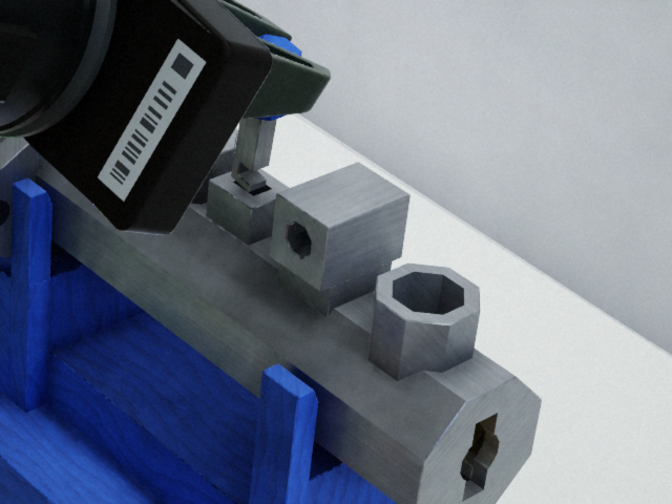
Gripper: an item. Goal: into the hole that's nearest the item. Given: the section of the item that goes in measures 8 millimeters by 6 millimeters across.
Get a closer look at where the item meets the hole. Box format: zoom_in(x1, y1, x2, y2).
zoom_in(160, 80, 330, 250)
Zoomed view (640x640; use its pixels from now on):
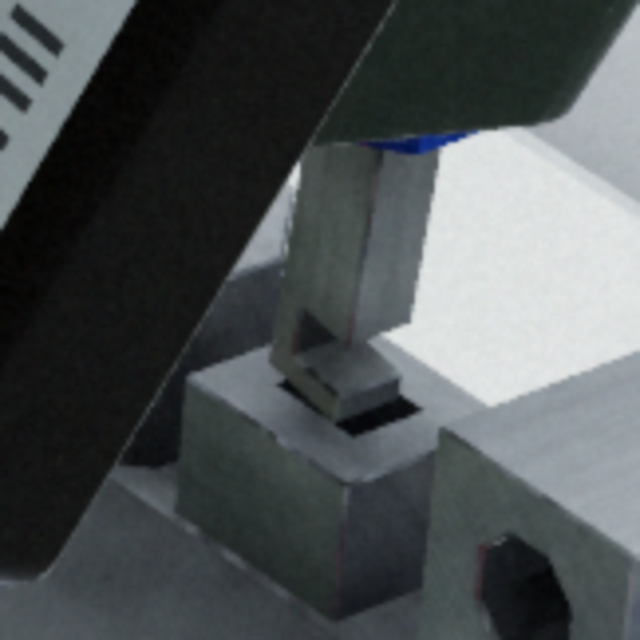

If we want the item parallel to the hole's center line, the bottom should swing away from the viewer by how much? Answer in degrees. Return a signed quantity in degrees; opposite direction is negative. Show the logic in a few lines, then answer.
Bottom at [332, 382]
20 mm back along its center line: [370, 157]
If it were straight, that would be at [355, 136]
The difference has a component of 17.1 px toward the viewer
At about 7.05 px/mm, that's 17.1 / 7.05 = 2.4 mm
Its top leans asin(2.4 / 20) = 7° that way, so its bottom points away from the viewer
Answer: -7

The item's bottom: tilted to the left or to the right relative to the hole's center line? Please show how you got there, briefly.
Bottom at [332, 382]
20 mm back along its center line: [370, 157]
If it were straight, that would be at [355, 136]
The difference has a component of 17.5 px to the right
At about 14.43 px/mm, that's 17.5 / 14.43 = 1.2 mm
Its top leans asin(1.2 / 20) = 3° that way, so its bottom points to the left
Answer: left

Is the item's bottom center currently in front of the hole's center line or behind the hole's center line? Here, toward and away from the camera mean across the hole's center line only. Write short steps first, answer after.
Bottom at [332, 382], hole at [349, 397]
Gap along the axis ≈ 3.1 mm
Pushed straight in, it lands at [329, 418]
Its miss has a component of 23.1 px toward the viewer
Scale that way ≈ 7.26 px/mm
Offset = 23.1 / 7.26 = 3.2 mm
Answer: in front

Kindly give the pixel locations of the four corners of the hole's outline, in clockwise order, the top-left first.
[273, 384], [345, 357], [425, 410], [353, 438]

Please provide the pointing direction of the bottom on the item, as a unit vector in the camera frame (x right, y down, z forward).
[-0.16, 0.76, 0.63]

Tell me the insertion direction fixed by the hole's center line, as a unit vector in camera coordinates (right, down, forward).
[-0.10, 0.84, 0.54]
